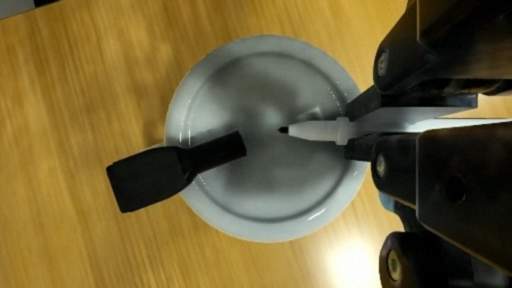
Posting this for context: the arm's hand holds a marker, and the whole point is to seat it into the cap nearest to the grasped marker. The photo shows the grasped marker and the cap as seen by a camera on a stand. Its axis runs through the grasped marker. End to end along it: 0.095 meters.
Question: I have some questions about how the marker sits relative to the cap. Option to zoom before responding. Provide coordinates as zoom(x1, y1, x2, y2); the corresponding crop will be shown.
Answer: zoom(220, 50, 370, 200)
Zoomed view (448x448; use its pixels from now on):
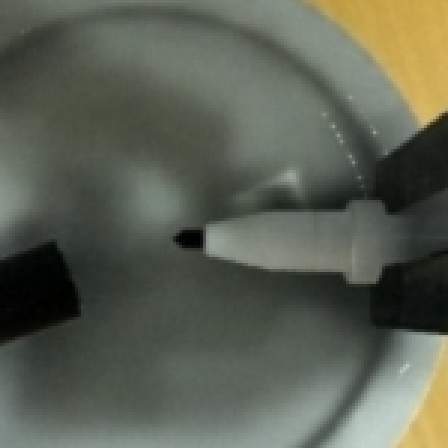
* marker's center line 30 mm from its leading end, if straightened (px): (401, 152)
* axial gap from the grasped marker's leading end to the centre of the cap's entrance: 13.1 mm
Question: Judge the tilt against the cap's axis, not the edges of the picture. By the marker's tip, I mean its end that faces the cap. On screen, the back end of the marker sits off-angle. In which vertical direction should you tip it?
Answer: Up
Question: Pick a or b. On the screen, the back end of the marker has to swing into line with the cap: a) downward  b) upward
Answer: b
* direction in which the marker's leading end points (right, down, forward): [-0.99, -0.02, 0.11]
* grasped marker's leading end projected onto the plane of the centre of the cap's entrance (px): (70, 276)
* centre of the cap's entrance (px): (69, 276)
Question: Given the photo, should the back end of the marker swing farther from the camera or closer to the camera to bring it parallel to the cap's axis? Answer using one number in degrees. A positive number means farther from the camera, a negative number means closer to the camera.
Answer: 7.7
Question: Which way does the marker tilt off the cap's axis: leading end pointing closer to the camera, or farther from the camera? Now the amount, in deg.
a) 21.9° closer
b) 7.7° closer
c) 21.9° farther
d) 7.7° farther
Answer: d
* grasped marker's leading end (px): (171, 238)
